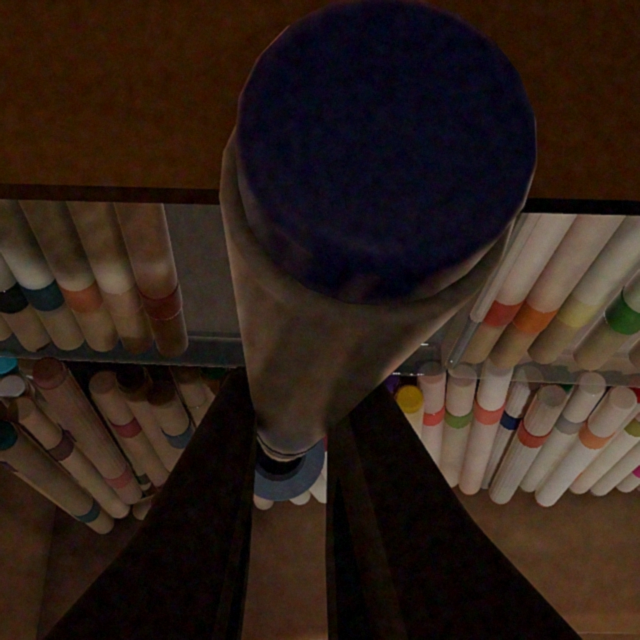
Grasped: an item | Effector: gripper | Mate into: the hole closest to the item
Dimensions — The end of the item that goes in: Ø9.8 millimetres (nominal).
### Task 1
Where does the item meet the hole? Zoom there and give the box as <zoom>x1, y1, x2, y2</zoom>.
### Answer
<zoom>200, 360, 350, 510</zoom>
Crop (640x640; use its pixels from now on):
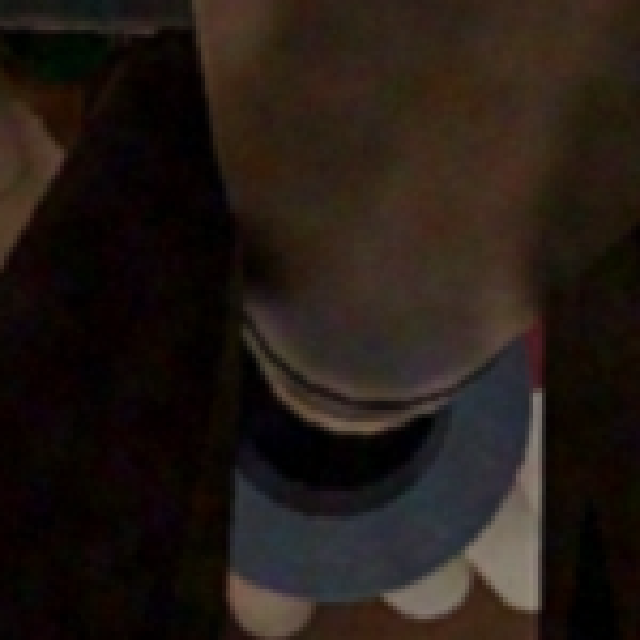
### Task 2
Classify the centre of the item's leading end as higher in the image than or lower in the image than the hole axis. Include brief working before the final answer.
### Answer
Leading end at x=358, y=328, hole at x=334, y=396
Gap along the axis ≈ 4.4 mm
Pushed straight in, it lands at x=358, y=327
Its miss has a component of 69.1 px toward the top of the picture
Scale that way ≈ 20.98 px/mm
Offset = 69.1 / 20.98 = 3.3 mm
Answer: higher
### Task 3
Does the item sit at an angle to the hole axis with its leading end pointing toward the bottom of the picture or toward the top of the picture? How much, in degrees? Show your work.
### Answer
Leading end at x=358, y=328
50 mm back along its center line: x=398, y=212
If it were straight, that would be at x=357, y=341
The difference has a component of 129.4 px toward the top of the picture
At about 32.54 px/mm, that's 129.4 / 32.54 = 4.0 mm
Its rear end leans asin(4.0 / 50) = 5° that way, so its leading end points toward the bottom of the picture
Answer: down, 5°
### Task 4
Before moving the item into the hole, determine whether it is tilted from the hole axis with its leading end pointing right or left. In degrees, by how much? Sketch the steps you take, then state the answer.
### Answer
Leading end at x=358, y=328
50 mm back along its center line: x=398, y=212
If it were straight, that would be at x=357, y=341
The difference has a component of 40.5 px right
At about 32.23 px/mm, that's 40.5 / 32.23 = 1.3 mm
Its rear end leans asin(1.3 / 50) = 1° that way, so its leading end points left
Answer: left, 1°
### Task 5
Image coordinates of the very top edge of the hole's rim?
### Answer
x=335, y=275
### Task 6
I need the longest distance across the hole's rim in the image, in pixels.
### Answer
242 px
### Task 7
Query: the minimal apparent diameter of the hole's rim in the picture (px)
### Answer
235 px
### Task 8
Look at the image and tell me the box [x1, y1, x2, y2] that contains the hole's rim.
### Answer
[216, 277, 452, 517]
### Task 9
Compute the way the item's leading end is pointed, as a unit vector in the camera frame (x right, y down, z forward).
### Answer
[-0.07, 0.23, 0.97]
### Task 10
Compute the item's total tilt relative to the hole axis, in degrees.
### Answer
5°
